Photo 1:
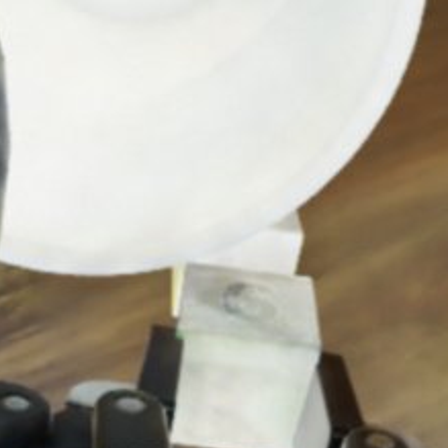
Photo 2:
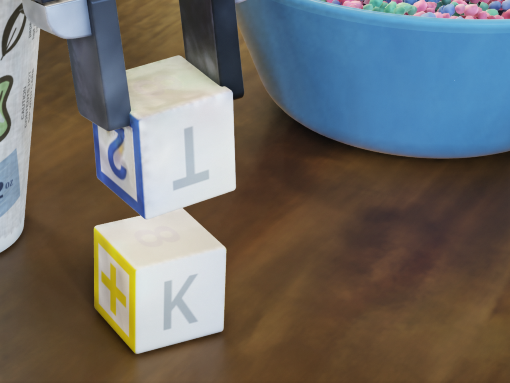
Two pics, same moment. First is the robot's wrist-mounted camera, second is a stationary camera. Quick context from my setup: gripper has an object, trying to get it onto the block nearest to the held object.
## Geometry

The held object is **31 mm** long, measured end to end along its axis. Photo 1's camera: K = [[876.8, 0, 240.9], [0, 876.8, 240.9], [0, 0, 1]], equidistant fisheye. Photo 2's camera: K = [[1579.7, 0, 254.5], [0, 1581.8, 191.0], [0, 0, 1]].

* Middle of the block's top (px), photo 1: (236, 277)
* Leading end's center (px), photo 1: (240, 322)
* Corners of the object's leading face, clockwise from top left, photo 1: (185, 259), (313, 275), (292, 380), (172, 365)
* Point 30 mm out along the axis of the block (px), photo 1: (243, 340)
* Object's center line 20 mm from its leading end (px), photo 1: (239, 368)
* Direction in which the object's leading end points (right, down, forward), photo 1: [0.02, -0.43, 0.90]
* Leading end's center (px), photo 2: (165, 184)
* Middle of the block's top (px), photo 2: (159, 235)
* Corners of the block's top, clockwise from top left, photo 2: (91, 224), (181, 204), (228, 247), (135, 269)
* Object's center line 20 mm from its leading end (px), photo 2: (162, 122)
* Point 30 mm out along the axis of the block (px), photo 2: (160, 142)
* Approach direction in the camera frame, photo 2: [-0.04, 0.89, 0.45]
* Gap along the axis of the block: 18 mm
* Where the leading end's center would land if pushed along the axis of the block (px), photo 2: (165, 239)
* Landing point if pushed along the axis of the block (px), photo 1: (236, 286)

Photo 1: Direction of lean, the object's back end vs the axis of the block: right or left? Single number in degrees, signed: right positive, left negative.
-4

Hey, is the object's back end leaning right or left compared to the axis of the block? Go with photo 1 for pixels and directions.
Left

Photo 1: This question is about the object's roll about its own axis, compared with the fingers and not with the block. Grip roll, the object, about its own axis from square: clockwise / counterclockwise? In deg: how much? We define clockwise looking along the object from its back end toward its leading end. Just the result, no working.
3 deg counterclockwise

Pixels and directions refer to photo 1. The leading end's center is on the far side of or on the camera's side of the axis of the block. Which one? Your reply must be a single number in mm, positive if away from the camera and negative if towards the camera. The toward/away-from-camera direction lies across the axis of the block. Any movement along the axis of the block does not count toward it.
3

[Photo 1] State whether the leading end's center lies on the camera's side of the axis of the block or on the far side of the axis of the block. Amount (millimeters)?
3 mm to the far side

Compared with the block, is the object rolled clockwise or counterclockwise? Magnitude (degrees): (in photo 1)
3 deg counterclockwise

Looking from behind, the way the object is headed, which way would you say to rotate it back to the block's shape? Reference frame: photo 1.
Clockwise.

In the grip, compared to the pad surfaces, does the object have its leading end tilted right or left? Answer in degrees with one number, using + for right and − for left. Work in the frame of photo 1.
0
